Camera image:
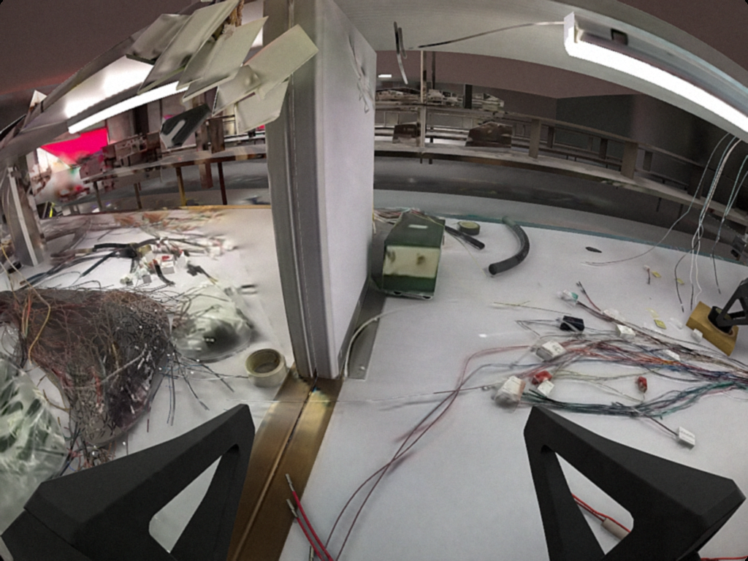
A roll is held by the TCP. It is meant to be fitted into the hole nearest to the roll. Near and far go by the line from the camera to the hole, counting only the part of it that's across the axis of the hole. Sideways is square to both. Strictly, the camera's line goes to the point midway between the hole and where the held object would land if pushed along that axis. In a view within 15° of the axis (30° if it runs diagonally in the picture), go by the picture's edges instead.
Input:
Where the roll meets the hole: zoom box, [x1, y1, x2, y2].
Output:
[648, 280, 748, 380]
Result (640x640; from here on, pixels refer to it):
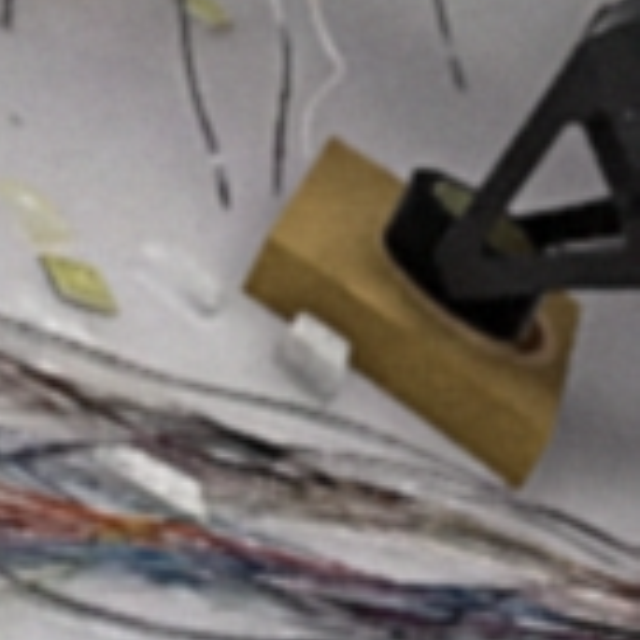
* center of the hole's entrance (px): (469, 290)
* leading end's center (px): (452, 285)
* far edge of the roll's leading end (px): (464, 264)
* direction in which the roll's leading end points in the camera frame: [-0.08, 0.87, 0.48]
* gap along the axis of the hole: 2.3 mm
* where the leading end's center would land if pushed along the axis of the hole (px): (449, 292)
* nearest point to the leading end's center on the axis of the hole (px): (473, 283)

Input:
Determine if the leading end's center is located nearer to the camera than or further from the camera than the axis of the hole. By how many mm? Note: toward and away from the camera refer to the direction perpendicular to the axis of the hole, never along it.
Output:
Unclear from this view: somewhere between 23.0 mm nearer and 5.0 mm nearer. A closer look or another angle would help.

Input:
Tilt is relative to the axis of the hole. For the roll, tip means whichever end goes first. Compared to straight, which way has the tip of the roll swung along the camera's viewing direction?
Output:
Toward the camera

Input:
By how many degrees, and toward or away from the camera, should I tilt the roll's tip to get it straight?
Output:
5 degrees, away from the camera.
